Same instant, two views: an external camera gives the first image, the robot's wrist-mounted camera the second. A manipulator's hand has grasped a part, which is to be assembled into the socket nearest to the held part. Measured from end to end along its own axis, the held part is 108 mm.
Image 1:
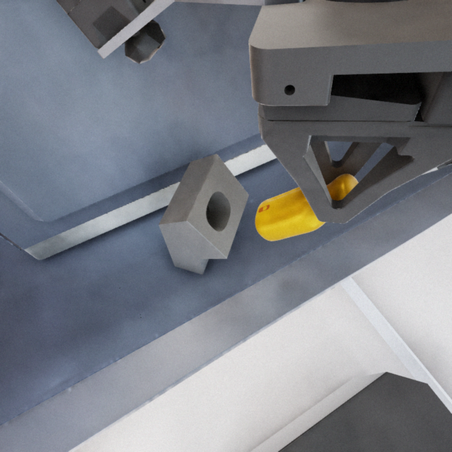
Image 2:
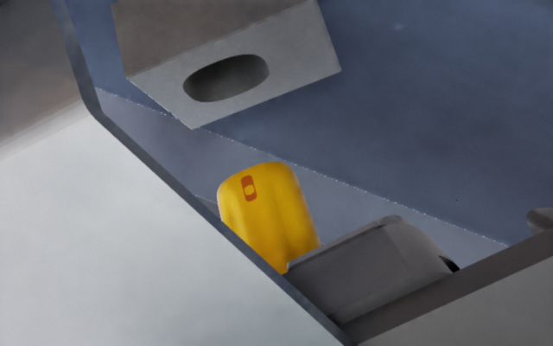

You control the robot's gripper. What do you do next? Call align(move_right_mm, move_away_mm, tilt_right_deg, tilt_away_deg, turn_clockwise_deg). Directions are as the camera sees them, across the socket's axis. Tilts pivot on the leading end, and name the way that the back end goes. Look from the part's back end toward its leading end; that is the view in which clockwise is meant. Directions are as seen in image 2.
align(-0.1, -14.0, 0, 13, 0)
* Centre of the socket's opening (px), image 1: (219, 211)
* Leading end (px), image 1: (264, 222)
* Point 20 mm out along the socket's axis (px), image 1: (241, 208)
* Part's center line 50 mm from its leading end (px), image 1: (334, 199)
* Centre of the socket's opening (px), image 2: (227, 79)
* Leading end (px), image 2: (255, 180)
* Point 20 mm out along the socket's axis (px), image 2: (242, 133)
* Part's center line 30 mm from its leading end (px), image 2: (278, 261)
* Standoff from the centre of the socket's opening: 0.031 m
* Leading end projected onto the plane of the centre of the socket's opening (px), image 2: (232, 99)
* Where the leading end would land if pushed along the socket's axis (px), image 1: (228, 225)
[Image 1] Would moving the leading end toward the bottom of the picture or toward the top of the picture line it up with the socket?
Up
